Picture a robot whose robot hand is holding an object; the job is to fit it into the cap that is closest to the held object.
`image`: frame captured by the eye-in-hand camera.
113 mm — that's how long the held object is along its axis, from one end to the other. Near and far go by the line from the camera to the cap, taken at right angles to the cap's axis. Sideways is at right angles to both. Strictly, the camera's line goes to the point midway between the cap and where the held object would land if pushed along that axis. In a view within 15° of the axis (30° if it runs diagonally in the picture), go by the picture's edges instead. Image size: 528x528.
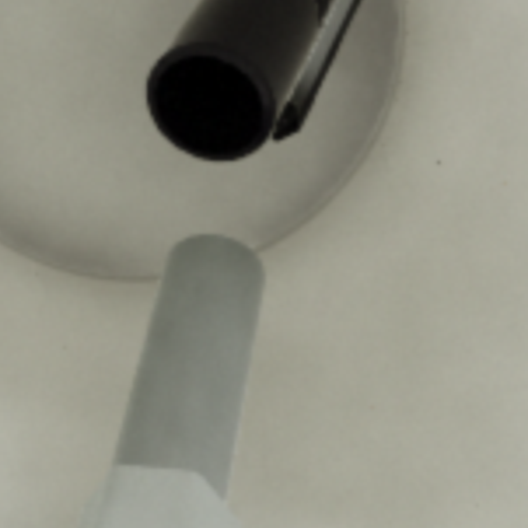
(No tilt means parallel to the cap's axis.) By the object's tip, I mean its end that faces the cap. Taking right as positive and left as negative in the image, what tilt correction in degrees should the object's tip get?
8.9°
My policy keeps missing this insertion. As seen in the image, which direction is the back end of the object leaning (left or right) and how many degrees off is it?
Right, 8.9 degrees
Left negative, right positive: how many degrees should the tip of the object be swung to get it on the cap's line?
8.9°
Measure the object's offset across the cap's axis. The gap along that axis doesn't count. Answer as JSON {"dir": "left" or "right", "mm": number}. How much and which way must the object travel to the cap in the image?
{"dir": "left", "mm": 7.4}
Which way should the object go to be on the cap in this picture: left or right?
left
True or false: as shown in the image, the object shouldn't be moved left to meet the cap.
False
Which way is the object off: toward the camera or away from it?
Away from the camera, 6.6 mm.
